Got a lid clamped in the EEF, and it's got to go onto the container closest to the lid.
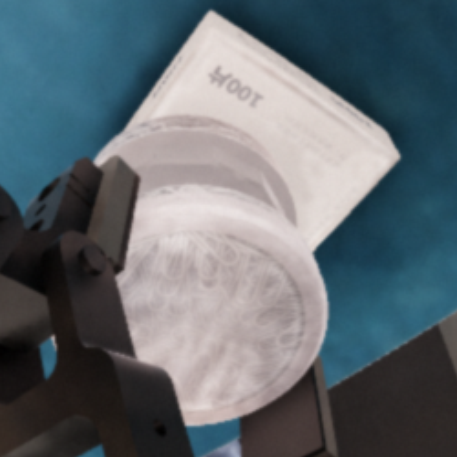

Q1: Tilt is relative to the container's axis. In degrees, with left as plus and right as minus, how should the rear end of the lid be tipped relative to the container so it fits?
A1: +3°
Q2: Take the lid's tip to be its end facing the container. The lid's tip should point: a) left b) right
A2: b
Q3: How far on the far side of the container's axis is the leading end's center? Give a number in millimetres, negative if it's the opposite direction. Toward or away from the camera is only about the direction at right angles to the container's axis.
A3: -2
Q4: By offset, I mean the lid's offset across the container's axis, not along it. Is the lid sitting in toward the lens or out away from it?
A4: in
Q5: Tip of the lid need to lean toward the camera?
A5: Yes
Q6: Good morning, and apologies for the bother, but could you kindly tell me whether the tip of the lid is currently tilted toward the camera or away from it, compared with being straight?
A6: Away
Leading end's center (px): (188, 305)
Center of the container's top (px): (183, 250)
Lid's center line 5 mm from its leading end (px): (188, 318)
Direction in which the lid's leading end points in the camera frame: [0.01, -0.53, 0.84]
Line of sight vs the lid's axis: 36 degrees
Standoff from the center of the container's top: 25 mm
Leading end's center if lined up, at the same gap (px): (181, 312)
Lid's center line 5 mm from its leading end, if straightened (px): (187, 319)
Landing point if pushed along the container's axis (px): (189, 243)
